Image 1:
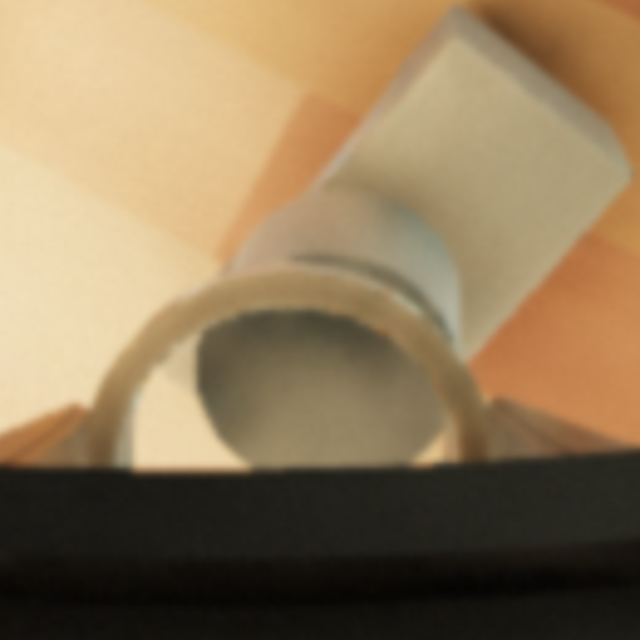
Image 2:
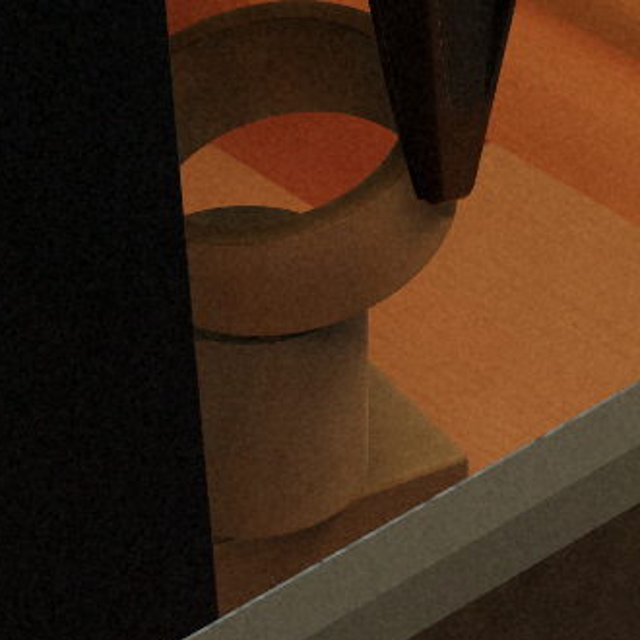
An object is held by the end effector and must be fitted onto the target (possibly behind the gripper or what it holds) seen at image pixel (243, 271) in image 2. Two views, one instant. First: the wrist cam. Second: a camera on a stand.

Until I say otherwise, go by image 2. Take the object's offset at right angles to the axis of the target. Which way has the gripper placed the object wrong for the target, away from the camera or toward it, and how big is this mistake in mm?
Away from the camera, 4.2 mm.
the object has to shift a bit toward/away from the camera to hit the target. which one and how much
toward, 4.2 mm
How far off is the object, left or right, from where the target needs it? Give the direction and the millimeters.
5.4 mm right
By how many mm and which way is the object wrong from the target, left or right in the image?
5.4 mm right
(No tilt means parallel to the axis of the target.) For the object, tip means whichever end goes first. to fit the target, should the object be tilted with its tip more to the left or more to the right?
left
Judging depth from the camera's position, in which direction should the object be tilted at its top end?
Away from the camera's position
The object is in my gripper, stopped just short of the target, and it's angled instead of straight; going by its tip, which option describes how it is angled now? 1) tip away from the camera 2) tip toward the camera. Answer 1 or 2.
1
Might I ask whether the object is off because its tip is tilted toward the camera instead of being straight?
No
